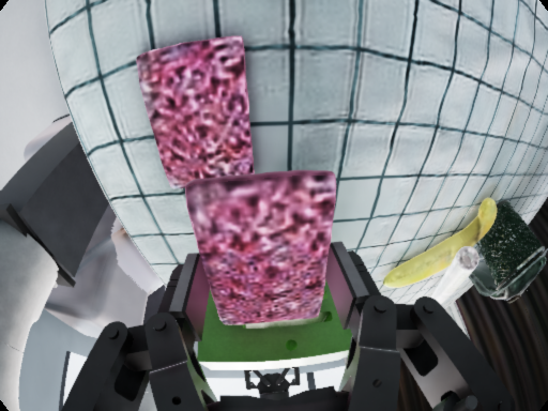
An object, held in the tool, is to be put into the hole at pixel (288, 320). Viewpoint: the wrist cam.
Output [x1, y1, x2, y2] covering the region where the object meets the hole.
[140, 140, 410, 410]
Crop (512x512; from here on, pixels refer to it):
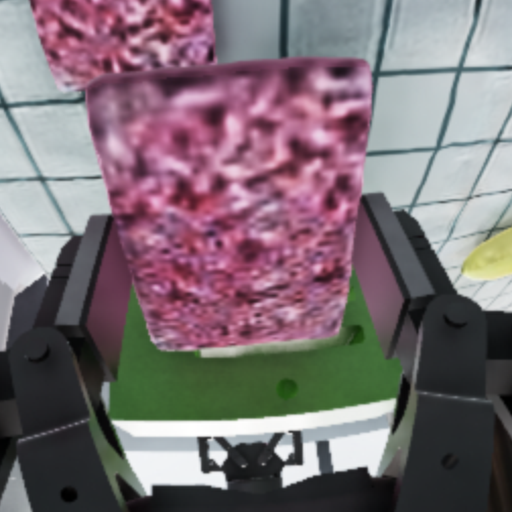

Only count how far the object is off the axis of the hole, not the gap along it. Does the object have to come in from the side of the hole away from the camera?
No

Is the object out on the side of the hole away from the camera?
No

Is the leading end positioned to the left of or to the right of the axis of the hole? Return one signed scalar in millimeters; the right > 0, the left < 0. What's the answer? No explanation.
-11.2

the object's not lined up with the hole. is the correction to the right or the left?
to the right

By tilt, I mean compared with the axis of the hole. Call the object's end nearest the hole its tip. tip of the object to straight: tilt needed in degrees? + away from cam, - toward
+14.1°

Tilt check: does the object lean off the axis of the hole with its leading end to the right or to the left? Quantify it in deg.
7.1° right

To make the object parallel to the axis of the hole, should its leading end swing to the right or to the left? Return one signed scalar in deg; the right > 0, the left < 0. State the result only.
-7.1

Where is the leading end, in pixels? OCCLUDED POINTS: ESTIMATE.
(248, 342)

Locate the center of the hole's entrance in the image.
(281, 343)

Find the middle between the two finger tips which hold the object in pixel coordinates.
(239, 237)

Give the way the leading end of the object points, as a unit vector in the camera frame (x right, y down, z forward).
[0.03, 0.89, 0.46]

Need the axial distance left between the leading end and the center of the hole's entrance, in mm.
16.5

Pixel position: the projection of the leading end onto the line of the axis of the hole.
(285, 327)

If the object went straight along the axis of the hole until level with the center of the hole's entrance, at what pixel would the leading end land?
(246, 356)

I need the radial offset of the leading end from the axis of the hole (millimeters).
13.6
